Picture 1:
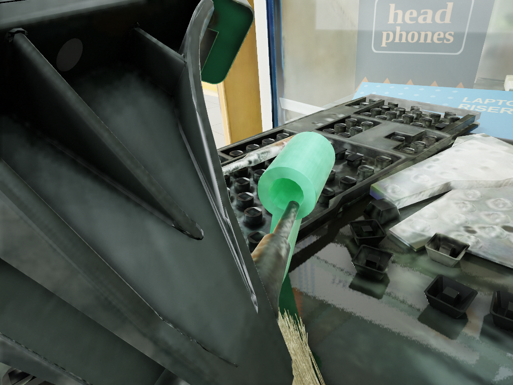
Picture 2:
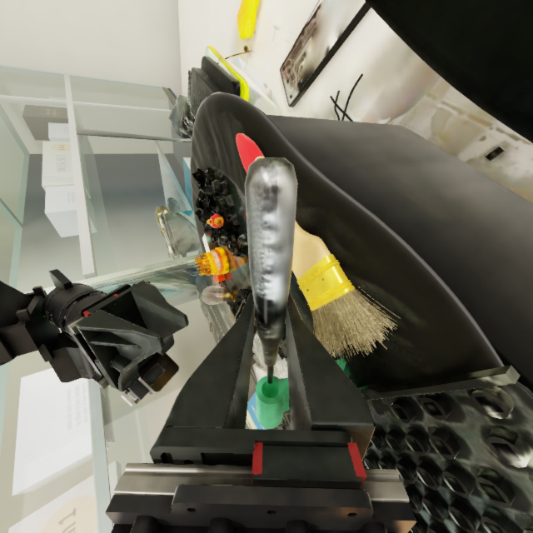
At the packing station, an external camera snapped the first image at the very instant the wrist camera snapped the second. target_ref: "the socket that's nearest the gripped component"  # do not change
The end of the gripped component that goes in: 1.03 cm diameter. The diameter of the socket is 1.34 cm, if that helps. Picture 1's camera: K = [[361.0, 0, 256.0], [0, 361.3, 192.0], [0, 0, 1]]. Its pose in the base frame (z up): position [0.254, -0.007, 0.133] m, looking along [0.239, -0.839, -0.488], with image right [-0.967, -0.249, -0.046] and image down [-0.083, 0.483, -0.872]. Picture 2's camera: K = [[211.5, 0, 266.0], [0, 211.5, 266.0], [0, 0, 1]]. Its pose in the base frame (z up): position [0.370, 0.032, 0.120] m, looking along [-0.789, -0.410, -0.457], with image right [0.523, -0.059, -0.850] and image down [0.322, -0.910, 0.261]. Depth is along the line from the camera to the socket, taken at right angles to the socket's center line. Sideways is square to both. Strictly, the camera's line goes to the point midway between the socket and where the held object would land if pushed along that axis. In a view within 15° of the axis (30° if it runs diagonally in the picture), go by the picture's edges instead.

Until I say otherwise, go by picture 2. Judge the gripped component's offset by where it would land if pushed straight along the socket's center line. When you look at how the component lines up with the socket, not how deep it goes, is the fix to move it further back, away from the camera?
No

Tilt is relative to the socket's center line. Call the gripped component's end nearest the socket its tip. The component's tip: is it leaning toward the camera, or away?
toward

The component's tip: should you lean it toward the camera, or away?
away

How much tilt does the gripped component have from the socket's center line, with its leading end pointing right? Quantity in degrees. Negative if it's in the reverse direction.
0.5

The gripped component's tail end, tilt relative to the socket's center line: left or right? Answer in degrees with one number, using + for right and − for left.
-0.5
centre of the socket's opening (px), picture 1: (285, 194)
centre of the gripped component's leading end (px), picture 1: (293, 206)
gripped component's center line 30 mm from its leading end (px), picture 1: (269, 260)
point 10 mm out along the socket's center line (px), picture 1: (277, 208)
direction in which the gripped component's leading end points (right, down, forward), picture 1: [0.32, -0.49, 0.81]
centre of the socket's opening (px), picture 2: (270, 389)
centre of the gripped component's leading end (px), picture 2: (270, 381)
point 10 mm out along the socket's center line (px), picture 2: (270, 381)
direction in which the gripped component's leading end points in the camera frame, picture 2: [0.01, 0.89, 0.46]
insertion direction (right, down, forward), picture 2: [0.00, 0.87, 0.50]
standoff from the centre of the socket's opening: 3 mm
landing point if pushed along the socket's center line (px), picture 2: (270, 383)
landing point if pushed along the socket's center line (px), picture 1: (295, 202)

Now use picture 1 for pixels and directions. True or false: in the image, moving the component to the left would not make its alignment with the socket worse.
True
